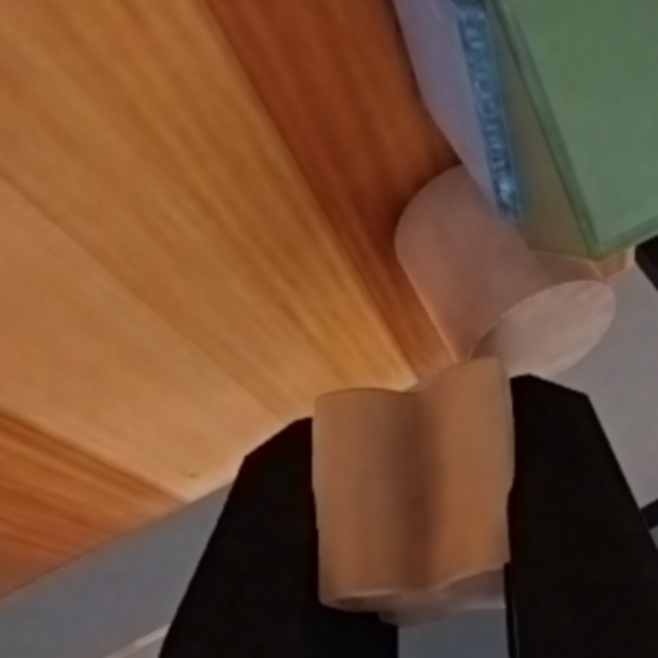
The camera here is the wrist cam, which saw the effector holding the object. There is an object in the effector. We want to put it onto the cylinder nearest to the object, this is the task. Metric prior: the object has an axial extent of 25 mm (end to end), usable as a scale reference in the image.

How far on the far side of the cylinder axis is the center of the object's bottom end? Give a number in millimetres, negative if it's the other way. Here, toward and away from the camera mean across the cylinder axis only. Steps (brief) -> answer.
Leading end at [435, 413], cylinder at [542, 343]
Gap along the axis ≈ 10.7 mm
Pushed straight on, it lands at [404, 354]
Its miss has a component of 59.5 px nearer to the camera
Scale that way ≈ 3.26 px/mm
Offset = 59.5 / 3.26 = 18.3 mm
Final answer: -18.3
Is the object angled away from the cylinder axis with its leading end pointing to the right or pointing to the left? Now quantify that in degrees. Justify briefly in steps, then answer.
Leading end at [435, 413]
20 mm back along its center line: [446, 559]
If it were straight, that would be at [501, 541]
The difference has a component of 56.0 px to the left
At about 8.13 px/mm, that's 56.0 / 8.13 = 6.9 mm
Its back end leans asin(6.9 / 20) = 20° that way, so its leading end points to the right
Final answer: Right, 20 degrees
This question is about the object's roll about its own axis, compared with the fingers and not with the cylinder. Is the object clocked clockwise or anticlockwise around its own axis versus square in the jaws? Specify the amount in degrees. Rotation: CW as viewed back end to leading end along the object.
0 degrees
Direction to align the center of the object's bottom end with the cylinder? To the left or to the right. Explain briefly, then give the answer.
Leading end at [435, 413], cylinder at [542, 343]
Gap along the axis ≈ 10.7 mm
Pushed straight on, it lands at [404, 354]
Its miss has a component of 123.8 px to the left
Scale that way ≈ 6.42 px/mm
Offset = 123.8 / 6.42 = 19.3 mm
Final answer: Right
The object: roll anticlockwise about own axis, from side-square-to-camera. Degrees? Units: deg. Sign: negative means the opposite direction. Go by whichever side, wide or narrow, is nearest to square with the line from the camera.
18
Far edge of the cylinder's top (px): [556, 378]
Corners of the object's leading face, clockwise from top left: [306, 394], [499, 350], [540, 429], [387, 461]
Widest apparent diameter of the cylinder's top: 172 px
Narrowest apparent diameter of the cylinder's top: 81 px
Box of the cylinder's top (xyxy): [465, 281, 617, 397]
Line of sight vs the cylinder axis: 62 degrees
